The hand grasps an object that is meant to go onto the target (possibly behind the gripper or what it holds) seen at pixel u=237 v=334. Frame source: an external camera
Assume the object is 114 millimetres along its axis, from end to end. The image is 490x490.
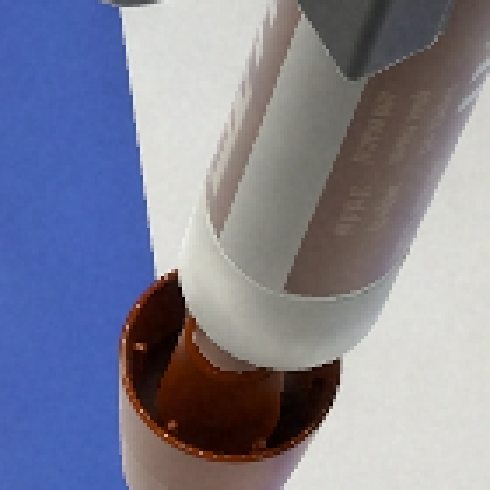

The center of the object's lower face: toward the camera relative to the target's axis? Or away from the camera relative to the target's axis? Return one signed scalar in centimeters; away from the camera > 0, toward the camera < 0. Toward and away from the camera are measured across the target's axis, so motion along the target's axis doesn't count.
+0.50
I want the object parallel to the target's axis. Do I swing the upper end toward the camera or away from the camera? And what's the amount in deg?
away, 3 deg
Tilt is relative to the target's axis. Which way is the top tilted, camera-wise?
Toward the camera.
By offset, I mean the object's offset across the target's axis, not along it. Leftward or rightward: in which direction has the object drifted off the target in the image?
Rightward
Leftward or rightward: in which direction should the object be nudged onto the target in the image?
Leftward
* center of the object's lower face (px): x=282, y=273
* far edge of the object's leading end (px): x=308, y=180
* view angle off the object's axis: 23 deg
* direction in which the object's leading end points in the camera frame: [-0.09, 0.32, 0.94]
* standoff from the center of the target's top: 0.34 cm
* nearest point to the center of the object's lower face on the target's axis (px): x=241, y=318
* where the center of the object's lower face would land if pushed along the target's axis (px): x=278, y=289
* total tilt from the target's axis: 4 deg
